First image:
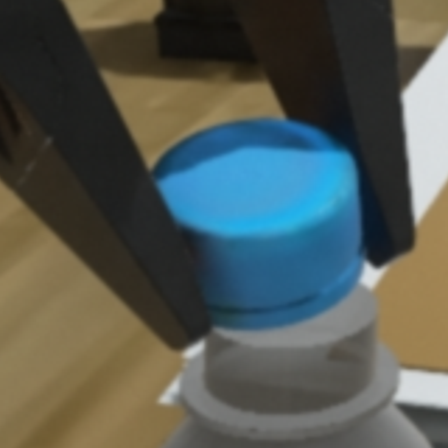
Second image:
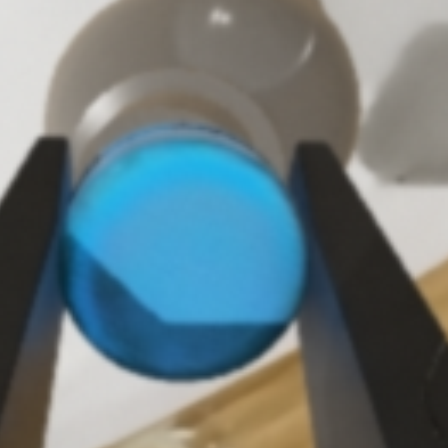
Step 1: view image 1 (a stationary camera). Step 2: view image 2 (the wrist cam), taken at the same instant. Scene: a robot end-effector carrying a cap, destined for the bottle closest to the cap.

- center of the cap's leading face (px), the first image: [258, 262]
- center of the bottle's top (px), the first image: [291, 307]
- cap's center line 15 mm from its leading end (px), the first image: [250, 179]
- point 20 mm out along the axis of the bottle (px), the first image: [285, 183]
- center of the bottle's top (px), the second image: [162, 194]
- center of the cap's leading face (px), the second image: [180, 237]
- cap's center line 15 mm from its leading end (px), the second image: [186, 266]
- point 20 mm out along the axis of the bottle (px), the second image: [145, 250]
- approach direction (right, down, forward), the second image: [0.07, -0.20, 0.98]
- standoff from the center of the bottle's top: 7 mm
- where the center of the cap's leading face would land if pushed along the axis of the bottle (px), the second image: [184, 219]
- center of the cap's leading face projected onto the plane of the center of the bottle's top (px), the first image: [261, 303]

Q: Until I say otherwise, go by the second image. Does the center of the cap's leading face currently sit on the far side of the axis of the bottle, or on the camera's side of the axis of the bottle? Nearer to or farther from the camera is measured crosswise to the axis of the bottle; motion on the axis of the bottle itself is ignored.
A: far side

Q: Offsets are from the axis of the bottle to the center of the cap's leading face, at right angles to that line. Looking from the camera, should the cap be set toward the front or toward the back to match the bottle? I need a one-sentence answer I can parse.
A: It should be set toward the front.

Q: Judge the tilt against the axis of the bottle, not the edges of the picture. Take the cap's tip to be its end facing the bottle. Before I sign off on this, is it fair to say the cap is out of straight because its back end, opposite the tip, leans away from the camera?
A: No

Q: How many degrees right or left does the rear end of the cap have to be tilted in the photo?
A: 5° left.
